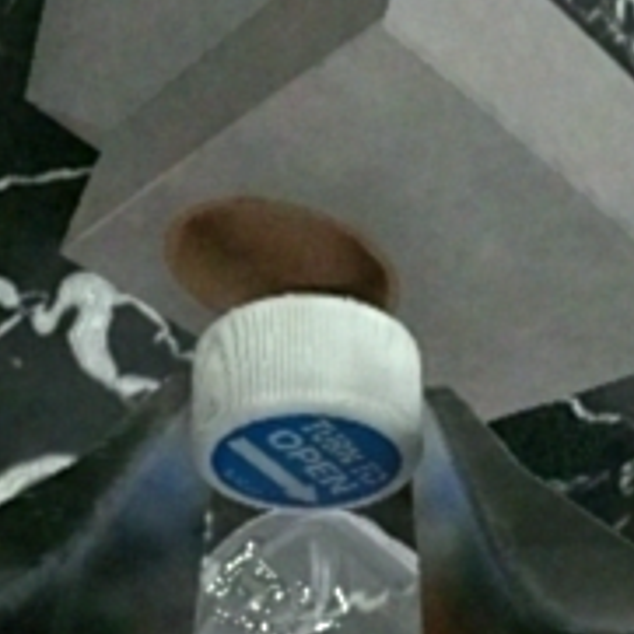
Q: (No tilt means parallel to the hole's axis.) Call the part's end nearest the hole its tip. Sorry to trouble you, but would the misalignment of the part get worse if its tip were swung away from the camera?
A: Yes
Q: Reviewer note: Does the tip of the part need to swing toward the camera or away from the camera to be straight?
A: The tip needs to swing 7° toward the camera.
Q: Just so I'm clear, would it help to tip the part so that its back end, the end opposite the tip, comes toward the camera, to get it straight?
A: No
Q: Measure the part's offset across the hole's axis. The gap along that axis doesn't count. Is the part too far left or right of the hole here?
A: right
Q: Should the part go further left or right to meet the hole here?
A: left
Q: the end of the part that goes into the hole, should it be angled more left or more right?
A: right
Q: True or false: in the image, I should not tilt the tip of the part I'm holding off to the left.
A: True
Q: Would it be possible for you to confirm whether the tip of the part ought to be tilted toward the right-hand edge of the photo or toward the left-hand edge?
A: It ought to be tilted toward the right-hand edge.
